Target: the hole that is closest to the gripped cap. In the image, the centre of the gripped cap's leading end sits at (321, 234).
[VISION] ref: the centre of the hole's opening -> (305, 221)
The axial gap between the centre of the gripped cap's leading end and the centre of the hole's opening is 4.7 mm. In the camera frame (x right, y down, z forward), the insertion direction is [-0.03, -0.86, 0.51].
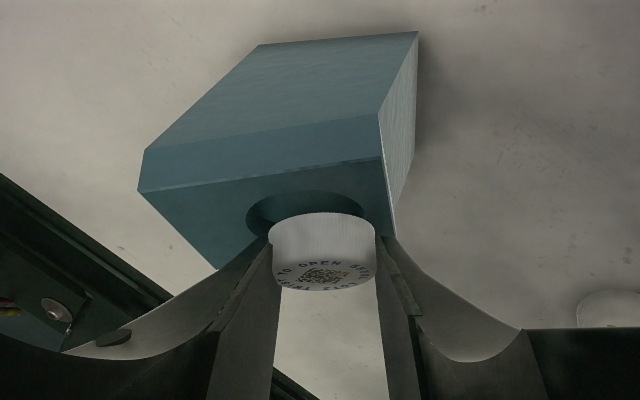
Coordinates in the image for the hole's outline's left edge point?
(245, 223)
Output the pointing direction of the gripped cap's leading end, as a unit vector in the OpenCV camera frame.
[-0.03, -0.90, 0.44]
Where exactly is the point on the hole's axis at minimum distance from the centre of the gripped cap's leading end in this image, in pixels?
(306, 235)
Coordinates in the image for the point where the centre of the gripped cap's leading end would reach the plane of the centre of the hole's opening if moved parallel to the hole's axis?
(320, 220)
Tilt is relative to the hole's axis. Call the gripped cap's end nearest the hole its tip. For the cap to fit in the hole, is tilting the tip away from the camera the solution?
Yes
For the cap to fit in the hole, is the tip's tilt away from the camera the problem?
No
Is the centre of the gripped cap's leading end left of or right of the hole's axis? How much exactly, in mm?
Right, 4.4 mm
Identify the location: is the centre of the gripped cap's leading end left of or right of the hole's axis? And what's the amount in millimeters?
Right, 4.4 mm
